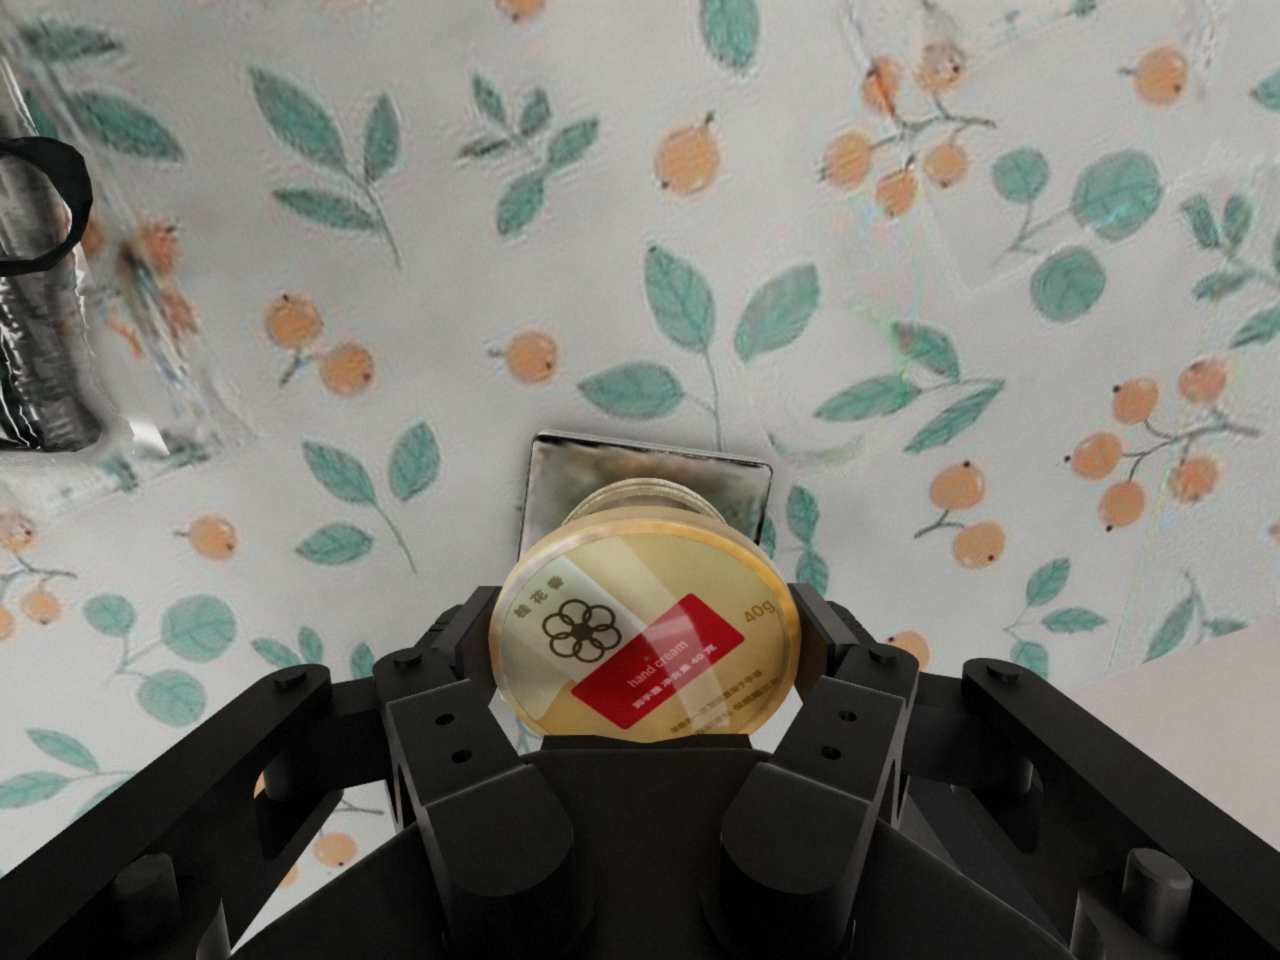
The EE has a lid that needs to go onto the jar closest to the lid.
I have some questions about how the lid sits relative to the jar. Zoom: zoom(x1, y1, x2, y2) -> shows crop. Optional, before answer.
zoom(370, 330, 920, 880)
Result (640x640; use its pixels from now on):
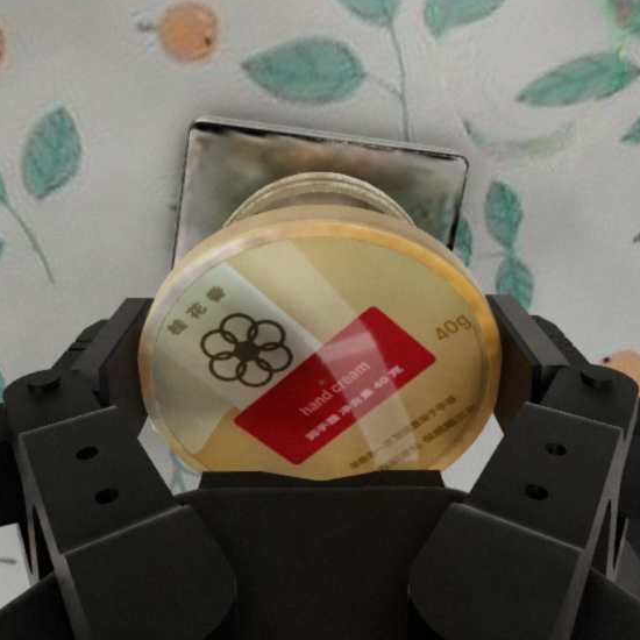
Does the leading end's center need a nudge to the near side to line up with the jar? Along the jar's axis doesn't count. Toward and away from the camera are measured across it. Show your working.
Leading end at (320, 359), jar at (320, 295)
Gap along the axis ≈ 63.7 mm
Pushed straight on, it lands at (317, 268)
Its miss has a component of 27.6 px to the near side
Scale that way ≈ 3.05 px/mm
Offset = 27.6 / 3.05 = 9.0 mm
Answer: no
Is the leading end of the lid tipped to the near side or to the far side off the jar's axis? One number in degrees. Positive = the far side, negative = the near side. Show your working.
If it were straight, the lid would be seen about 26° from end-on
It's seen about 40° from end-on
Its back end leans 40 - 26 = 14° to the far side, so its leading end points to the near side
Answer: -14
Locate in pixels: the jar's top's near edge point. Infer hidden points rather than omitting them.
(316, 183)
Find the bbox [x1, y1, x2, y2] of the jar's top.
[206, 184, 433, 401]
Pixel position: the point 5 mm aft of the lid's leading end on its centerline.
(320, 375)
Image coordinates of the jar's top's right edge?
(434, 291)
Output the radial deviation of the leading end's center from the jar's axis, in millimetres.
9.1
